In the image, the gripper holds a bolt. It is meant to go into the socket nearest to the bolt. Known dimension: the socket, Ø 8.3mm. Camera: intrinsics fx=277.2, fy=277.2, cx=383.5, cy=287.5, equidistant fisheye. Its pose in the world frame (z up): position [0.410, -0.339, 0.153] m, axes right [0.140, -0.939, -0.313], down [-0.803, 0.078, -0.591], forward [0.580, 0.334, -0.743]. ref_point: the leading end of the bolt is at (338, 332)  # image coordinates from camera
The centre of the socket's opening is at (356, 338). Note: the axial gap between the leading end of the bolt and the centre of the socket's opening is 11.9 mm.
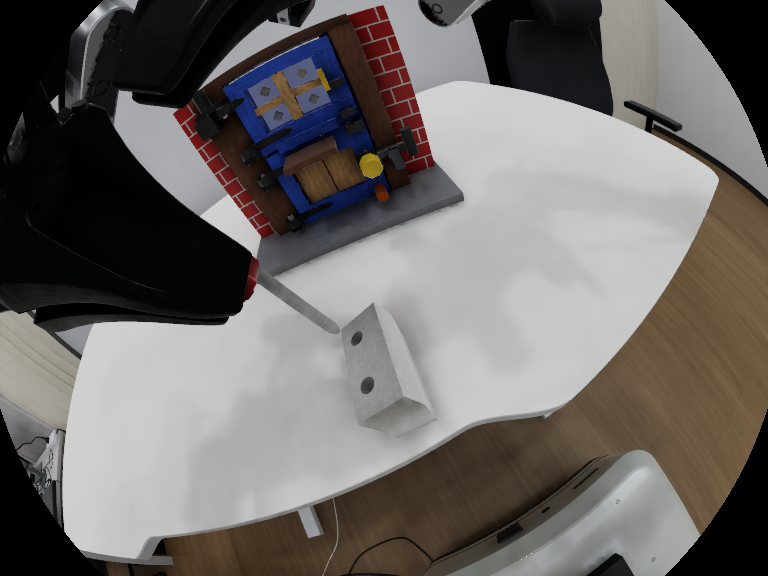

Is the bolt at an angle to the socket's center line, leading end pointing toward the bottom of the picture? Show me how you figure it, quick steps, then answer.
Leading end at (338, 332)
30 mm back along its center line: (289, 297)
If it were straight, that would be at (288, 301)
The difference has a component of 3.7 px toward the top of the picture
At about 2.28 px/mm, that's 3.7 / 2.28 = 1.6 mm
Its back end leans asin(1.6 / 30) = 3° that way, so its leading end points toward the bottom of the picture
Final answer: Yes

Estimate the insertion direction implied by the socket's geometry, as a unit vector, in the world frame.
[0.00, -0.38, -0.93]

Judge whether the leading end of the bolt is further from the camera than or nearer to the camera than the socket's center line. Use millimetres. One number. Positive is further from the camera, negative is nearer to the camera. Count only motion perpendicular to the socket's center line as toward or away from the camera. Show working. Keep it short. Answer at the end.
Leading end at (338, 332), socket at (356, 338)
Gap along the axis ≈ 11.9 mm
Pushed straight in, it lands at (355, 342)
Its miss has a component of 1.2 px nearer to the camera
Scale that way ≈ 1.14 px/mm
Offset = 1.2 / 1.14 = 1.1 mm
Final answer: -1.1

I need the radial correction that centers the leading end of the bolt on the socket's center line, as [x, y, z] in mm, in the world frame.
[2.1, 0.0, 0.0]

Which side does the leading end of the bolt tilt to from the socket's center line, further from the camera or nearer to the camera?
Nearer

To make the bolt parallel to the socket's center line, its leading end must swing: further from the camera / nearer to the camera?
Further

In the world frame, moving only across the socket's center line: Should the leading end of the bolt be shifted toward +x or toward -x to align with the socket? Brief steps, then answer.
Move toward the bottom of the picture ≈ -1.8 mm, along [-0.87, 0.46, -0.19]
Move further from the camera ≈ 1.0 mm, along [0.49, 0.80, -0.33]
x: -1.8 × -0.87 + 1.0 × 0.49 = 2.1 mm
Final answer: +x

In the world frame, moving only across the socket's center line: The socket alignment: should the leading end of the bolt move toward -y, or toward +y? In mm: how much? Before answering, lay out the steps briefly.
Move toward the bottom of the picture ≈ -1.8 mm, along [-0.87, 0.46, -0.19]
Move further from the camera ≈ 1.0 mm, along [0.49, 0.80, -0.33]
y: -1.8 × 0.46 + 1.0 × 0.8 = 0.0 mm
Final answer: 0.0 mm

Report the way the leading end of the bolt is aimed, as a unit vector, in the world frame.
[-0.08, -0.41, -0.91]
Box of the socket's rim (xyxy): [351, 331, 362, 345]
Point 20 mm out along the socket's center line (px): (327, 320)
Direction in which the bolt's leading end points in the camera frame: [0.66, 0.57, 0.49]
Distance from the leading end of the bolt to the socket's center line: 2.1 mm
